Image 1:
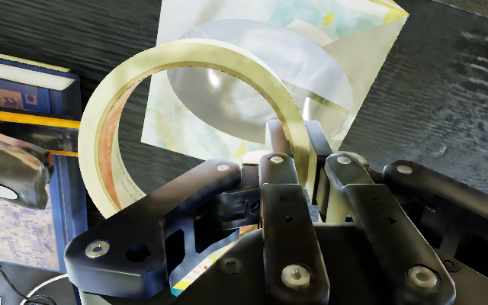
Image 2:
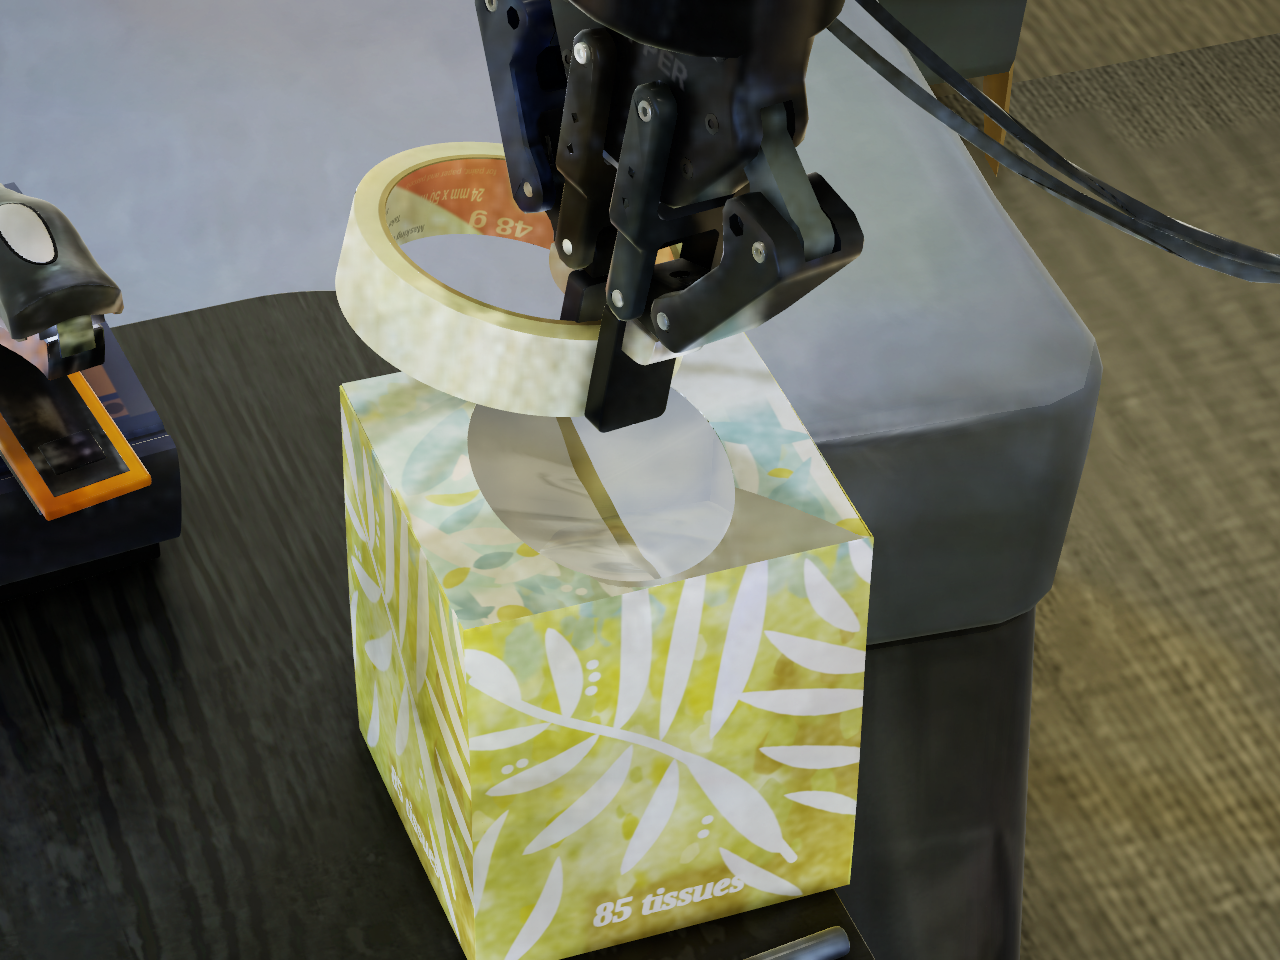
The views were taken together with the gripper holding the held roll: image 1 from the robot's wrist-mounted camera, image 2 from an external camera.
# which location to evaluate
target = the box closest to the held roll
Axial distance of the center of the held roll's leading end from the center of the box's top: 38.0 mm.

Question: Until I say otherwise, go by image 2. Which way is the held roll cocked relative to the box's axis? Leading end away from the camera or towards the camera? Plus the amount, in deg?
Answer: 4° towards
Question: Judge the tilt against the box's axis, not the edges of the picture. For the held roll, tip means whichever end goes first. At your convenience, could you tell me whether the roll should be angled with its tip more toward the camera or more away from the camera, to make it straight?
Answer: Away
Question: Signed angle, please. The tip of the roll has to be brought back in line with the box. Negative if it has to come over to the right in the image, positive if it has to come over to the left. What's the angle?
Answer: -14°
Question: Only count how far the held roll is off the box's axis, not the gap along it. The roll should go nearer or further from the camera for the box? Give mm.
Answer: Nearer, 13.2 mm.
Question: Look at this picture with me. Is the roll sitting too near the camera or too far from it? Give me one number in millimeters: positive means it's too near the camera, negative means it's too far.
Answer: -13.2 mm
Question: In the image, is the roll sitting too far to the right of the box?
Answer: No
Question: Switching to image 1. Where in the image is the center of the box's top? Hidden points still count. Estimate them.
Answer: (256, 87)
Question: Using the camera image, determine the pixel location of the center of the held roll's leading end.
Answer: (200, 143)
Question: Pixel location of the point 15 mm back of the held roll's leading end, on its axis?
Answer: (196, 154)
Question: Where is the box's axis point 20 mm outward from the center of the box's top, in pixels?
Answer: (254, 104)
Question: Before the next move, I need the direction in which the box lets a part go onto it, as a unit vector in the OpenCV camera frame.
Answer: [0.08, -0.56, 0.82]
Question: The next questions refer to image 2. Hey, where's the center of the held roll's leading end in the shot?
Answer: (509, 314)
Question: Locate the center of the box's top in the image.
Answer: (600, 457)
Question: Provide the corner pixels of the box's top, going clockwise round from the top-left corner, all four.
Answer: (341, 379), (724, 301), (873, 539), (461, 632)
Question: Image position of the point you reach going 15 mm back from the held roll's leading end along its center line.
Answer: (522, 267)
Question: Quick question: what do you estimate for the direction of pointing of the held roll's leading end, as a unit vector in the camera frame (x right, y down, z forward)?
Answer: [-0.24, 0.80, 0.55]
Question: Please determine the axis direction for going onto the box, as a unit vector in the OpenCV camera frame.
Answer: [0.00, 0.78, 0.62]
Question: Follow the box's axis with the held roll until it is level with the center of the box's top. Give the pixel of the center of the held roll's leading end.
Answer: (513, 428)
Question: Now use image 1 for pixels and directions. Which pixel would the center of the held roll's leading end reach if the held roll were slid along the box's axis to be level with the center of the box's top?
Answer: (212, 105)
